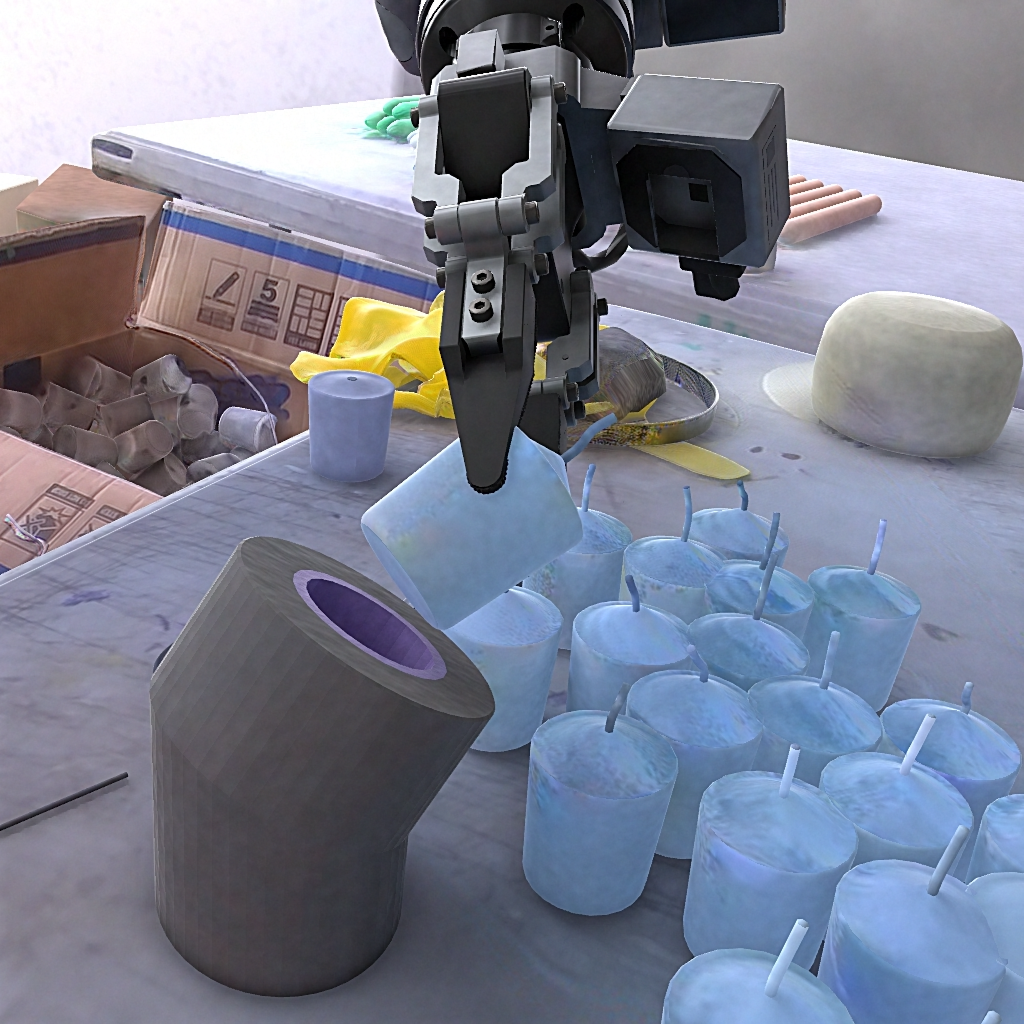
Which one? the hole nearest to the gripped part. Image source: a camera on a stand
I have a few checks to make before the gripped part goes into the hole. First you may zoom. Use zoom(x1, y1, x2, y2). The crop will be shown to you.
zoom(210, 280, 690, 760)
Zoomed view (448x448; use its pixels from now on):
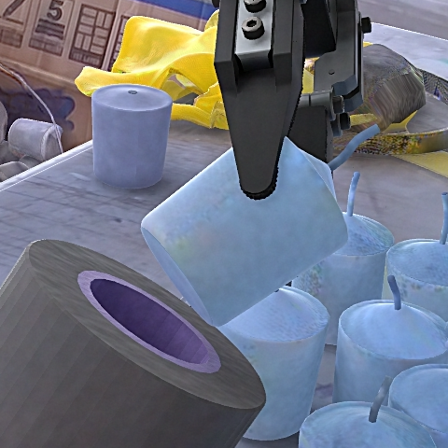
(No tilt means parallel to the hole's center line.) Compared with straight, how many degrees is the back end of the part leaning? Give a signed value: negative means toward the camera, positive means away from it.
+21°
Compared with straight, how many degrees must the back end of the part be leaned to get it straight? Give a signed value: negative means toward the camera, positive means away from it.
-21°
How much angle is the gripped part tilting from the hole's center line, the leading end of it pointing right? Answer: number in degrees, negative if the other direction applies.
-20
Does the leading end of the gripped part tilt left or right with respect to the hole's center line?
left
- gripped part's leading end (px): [176, 276]
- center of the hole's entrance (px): [150, 320]
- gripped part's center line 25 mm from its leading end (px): [255, 219]
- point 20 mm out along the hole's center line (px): [194, 256]
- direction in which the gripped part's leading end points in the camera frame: [-0.79, 0.57, -0.23]
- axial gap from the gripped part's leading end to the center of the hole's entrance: 13.6 mm
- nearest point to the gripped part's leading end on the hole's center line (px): [180, 277]
